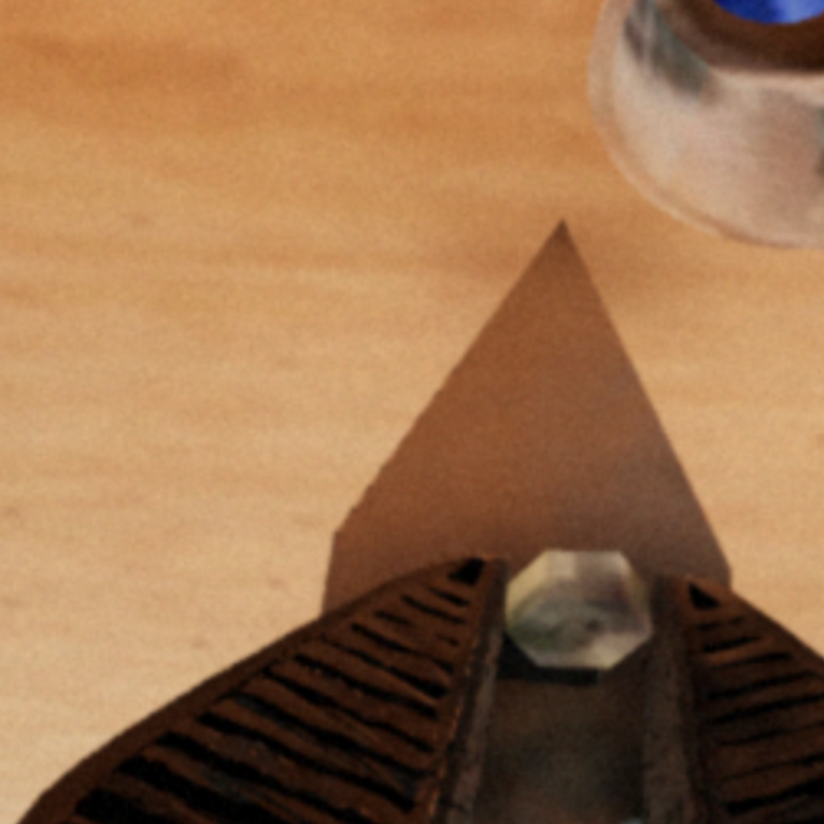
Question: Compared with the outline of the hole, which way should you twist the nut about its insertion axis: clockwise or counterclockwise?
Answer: Twist it clockwise.

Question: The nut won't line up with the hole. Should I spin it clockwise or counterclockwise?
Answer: Spin it 5° clockwise.

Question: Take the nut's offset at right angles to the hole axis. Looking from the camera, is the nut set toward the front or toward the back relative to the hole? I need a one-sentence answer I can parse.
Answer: It is set toward the front.

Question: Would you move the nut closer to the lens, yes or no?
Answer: No

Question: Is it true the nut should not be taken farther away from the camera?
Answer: No

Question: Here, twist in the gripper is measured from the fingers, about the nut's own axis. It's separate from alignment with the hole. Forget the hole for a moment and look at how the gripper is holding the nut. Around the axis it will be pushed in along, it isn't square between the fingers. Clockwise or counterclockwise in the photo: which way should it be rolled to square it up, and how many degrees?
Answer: clockwise, 6 degrees

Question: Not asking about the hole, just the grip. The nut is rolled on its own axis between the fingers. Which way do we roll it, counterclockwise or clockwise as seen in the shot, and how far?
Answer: Clockwise, 6°

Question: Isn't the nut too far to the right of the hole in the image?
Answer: Yes

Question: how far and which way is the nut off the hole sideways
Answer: 4.4 mm right
